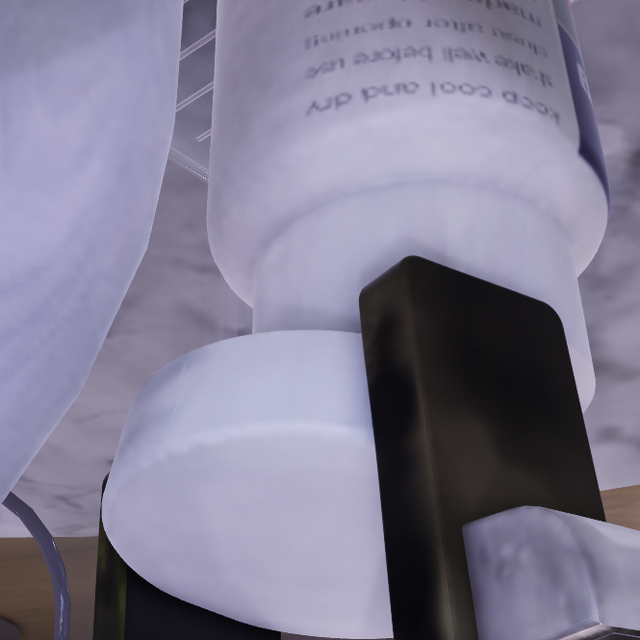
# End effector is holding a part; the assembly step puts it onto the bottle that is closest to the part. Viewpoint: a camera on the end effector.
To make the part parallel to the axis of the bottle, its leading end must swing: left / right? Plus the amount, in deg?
8° left
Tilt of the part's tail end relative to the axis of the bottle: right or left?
Left
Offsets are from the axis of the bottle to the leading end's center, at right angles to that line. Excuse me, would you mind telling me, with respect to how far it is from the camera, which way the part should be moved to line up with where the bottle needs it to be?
Farther from the camera
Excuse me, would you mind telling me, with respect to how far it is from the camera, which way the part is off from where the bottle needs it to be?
Too near the camera
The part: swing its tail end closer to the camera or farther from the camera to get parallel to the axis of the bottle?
Farther
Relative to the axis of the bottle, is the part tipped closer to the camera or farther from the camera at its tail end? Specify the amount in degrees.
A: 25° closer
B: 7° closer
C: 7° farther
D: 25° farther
B
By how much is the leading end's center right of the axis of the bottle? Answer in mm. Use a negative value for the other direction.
-10
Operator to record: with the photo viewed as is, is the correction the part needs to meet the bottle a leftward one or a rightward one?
Rightward
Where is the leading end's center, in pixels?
(337, 455)
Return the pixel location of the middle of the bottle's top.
(424, 407)
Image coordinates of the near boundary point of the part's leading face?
(325, 327)
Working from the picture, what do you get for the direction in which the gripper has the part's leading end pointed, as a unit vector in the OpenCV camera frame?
[0.06, -0.72, 0.69]
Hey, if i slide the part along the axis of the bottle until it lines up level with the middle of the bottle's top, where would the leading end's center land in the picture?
(335, 401)
